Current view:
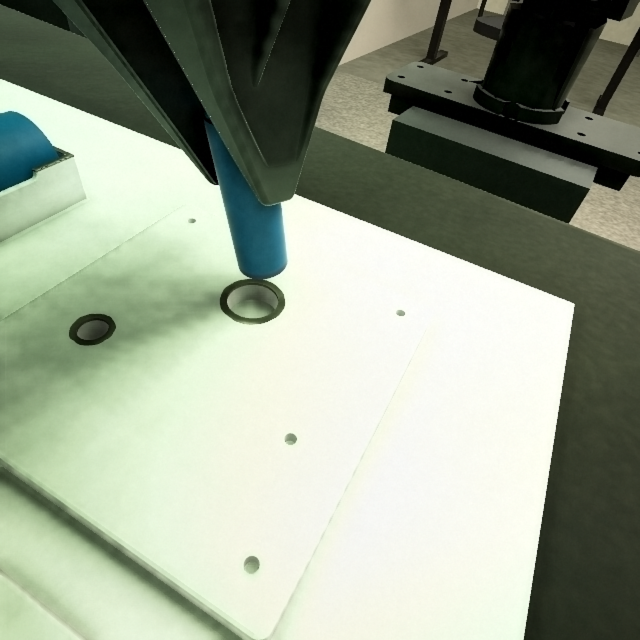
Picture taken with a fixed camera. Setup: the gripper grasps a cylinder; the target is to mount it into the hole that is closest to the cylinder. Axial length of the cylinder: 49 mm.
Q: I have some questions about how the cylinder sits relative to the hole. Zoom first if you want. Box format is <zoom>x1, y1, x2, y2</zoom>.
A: <zoom>150, 130, 350, 330</zoom>
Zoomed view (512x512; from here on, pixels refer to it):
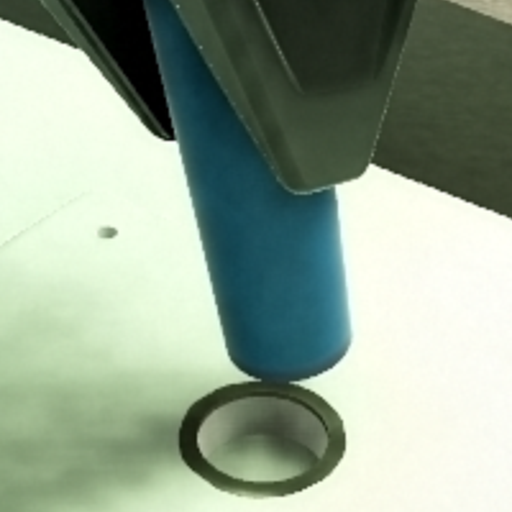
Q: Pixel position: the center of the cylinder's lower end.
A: [290, 340]
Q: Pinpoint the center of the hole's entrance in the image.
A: [263, 435]
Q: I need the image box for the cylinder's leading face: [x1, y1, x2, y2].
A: [226, 299, 353, 385]
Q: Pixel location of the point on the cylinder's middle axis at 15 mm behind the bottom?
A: [273, 244]
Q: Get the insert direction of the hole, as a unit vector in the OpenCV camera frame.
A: [-0.11, 0.69, 0.72]
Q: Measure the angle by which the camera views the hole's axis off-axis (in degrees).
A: 46
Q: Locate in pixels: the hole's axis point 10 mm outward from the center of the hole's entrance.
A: [263, 377]
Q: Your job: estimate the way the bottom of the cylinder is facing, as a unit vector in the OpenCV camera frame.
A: [0.03, 0.64, 0.76]
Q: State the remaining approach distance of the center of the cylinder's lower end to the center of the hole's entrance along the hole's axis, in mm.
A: 12.5 mm
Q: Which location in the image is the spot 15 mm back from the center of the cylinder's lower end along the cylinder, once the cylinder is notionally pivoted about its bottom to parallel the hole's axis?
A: [292, 240]
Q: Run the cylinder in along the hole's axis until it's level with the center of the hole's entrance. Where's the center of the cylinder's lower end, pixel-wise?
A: [288, 413]
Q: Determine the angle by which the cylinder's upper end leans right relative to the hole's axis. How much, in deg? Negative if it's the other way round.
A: -9
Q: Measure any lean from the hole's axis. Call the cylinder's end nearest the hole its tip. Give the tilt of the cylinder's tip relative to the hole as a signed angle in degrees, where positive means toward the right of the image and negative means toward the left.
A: +9°
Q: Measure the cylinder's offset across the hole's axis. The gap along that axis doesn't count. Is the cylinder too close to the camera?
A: No.
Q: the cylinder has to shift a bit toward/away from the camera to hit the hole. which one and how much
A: toward, 4.3 mm
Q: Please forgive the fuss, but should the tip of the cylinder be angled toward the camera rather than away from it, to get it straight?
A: Yes
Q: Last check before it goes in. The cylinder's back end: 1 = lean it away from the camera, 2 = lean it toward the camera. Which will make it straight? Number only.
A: 1
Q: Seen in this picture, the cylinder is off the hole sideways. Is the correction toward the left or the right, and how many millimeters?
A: Toward the left, 3.2 mm
